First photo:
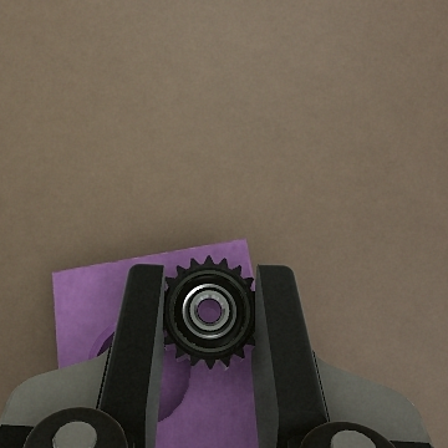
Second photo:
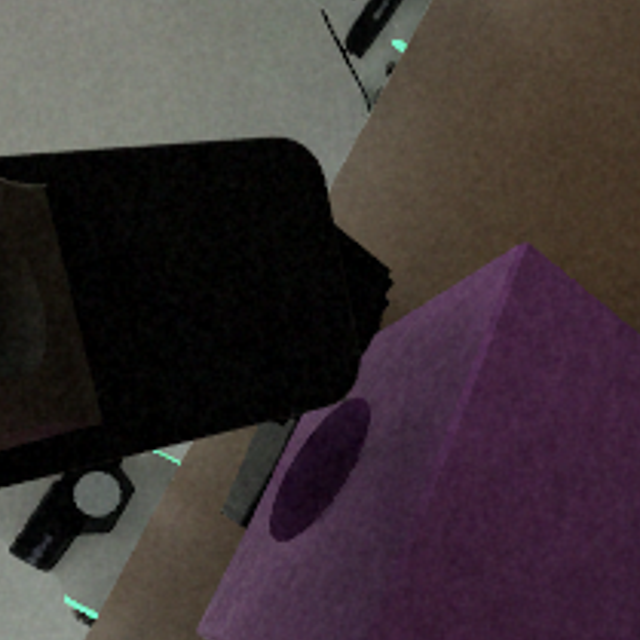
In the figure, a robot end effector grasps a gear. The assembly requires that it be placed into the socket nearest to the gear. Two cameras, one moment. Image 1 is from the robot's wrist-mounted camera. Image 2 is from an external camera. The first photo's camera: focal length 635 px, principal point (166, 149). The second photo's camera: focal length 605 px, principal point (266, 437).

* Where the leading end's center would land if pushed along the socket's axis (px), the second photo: (405, 400)
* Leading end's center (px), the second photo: (332, 349)
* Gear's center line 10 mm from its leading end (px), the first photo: (209, 311)
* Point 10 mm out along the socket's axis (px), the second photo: (254, 428)
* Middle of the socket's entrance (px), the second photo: (316, 467)
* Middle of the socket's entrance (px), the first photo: (137, 369)
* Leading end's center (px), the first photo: (208, 319)

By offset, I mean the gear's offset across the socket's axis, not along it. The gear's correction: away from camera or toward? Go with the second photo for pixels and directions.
Away from the camera.

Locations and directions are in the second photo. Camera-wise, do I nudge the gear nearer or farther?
farther
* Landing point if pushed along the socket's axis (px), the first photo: (211, 326)
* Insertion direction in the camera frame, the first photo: [0.12, 0.40, 0.91]
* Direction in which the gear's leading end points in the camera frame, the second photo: [0.80, 0.51, 0.32]

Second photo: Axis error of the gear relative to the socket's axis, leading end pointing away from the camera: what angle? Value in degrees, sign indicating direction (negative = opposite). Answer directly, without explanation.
5

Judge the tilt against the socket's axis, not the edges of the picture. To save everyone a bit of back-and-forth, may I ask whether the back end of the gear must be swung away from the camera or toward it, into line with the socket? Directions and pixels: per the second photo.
Away

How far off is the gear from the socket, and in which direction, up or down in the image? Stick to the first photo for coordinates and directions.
8.4 mm up

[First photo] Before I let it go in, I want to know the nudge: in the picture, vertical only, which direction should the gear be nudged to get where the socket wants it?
Down

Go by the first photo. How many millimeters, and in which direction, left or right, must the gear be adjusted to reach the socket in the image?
15.4 mm, left

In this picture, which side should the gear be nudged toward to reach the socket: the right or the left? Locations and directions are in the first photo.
It should be nudged toward the left.
